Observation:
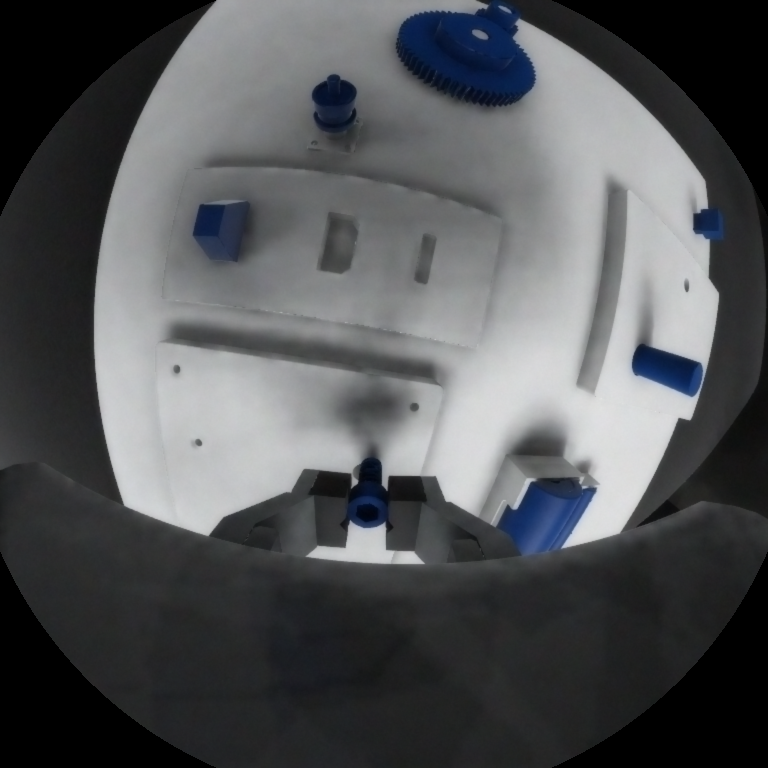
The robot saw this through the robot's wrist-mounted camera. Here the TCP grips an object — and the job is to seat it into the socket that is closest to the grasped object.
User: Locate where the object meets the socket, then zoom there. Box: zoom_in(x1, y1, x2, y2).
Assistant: zoom_in(310, 420, 420, 530)
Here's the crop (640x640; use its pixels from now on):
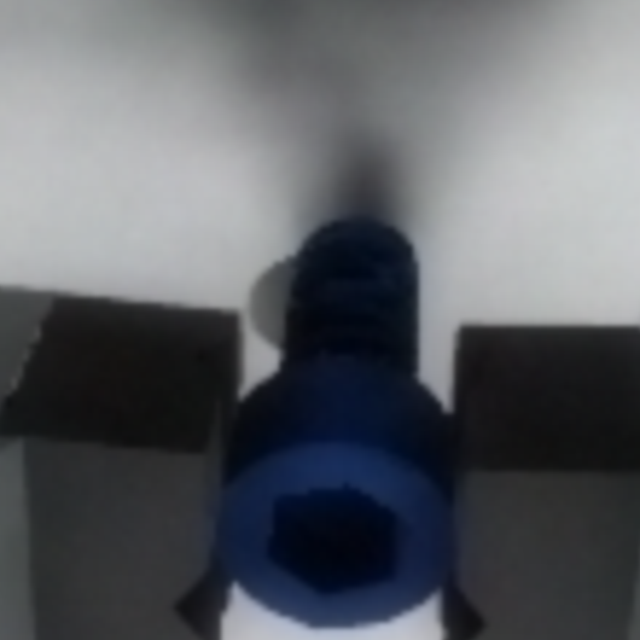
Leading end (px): [356, 267]
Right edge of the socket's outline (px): [370, 298]
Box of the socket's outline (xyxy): [249, 255, 369, 354]
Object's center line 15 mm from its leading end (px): [346, 395]
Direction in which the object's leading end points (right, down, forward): [0.00, -0.23, 0.97]
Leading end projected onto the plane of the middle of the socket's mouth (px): [352, 243]
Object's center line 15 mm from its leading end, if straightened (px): [378, 409]
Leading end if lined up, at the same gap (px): [312, 330]
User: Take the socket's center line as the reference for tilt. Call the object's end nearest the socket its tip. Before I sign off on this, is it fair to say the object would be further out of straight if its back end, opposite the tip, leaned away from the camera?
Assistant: No
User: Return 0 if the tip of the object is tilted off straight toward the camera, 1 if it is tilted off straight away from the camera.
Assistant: 1
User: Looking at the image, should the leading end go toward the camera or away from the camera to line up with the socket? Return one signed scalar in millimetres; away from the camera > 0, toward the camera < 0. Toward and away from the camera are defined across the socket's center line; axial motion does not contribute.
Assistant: 4.6
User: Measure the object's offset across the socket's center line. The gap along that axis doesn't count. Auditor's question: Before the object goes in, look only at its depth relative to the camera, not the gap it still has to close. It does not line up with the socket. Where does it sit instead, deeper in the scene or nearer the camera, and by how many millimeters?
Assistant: Nearer the camera, 4.6 mm
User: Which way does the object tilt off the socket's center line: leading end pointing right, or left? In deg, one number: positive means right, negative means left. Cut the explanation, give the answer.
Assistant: 6
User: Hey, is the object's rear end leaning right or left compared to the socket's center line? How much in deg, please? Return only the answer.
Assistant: 6 degrees left
